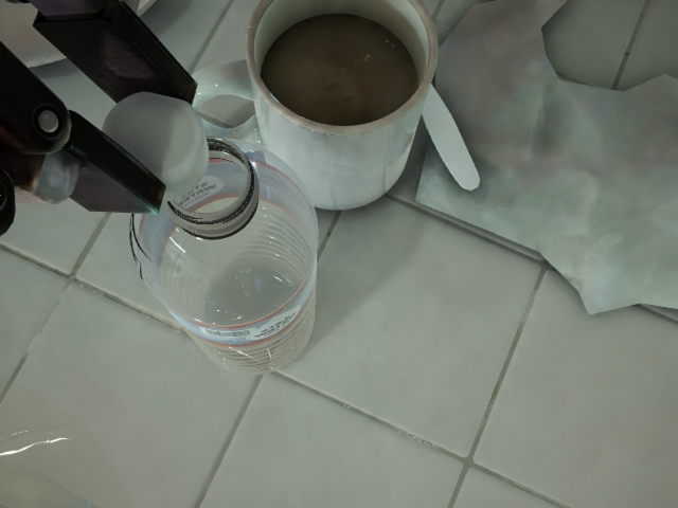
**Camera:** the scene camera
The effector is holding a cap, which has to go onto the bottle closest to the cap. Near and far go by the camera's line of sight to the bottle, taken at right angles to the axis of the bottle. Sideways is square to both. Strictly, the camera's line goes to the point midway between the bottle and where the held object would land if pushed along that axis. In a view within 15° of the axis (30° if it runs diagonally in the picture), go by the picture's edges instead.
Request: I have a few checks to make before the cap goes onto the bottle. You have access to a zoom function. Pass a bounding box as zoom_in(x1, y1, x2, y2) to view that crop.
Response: zoom_in(40, 50, 350, 360)
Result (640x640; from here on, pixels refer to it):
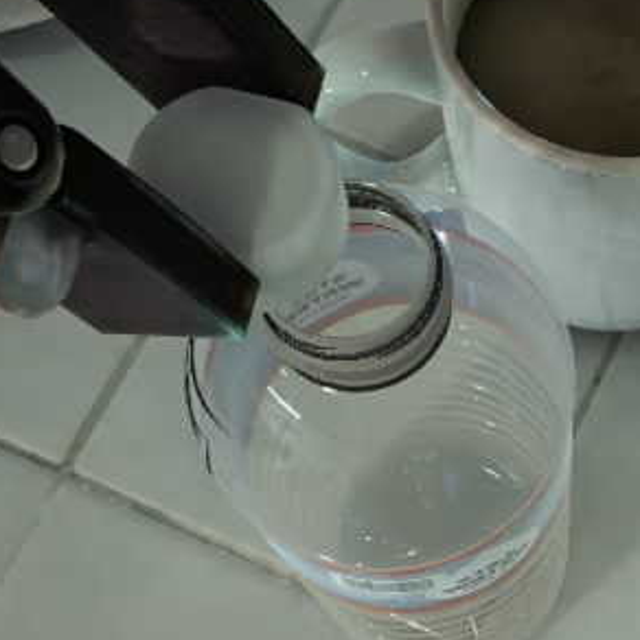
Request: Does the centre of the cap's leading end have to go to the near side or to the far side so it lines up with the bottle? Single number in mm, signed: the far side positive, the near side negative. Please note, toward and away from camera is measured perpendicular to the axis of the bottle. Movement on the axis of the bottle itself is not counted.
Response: -5.1
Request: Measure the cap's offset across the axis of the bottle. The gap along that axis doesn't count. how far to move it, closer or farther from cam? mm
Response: closer, 5.1 mm
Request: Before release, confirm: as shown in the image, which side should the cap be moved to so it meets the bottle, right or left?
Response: Right
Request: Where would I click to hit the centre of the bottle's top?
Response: (343,258)
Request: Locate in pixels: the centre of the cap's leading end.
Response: (245,219)
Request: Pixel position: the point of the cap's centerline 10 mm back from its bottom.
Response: (235,185)
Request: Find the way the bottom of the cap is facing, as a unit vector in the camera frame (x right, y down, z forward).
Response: [-0.10, 0.29, 0.95]
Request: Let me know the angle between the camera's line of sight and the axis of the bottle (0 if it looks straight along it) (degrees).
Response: 23 degrees
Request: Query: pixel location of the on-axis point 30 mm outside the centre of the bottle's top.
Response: (309,158)
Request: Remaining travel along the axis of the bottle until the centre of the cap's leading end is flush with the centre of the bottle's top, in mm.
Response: 10.3 mm
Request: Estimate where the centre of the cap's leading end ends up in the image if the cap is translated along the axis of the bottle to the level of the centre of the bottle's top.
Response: (260,251)
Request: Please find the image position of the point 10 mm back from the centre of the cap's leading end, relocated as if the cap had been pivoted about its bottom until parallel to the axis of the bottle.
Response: (229,185)
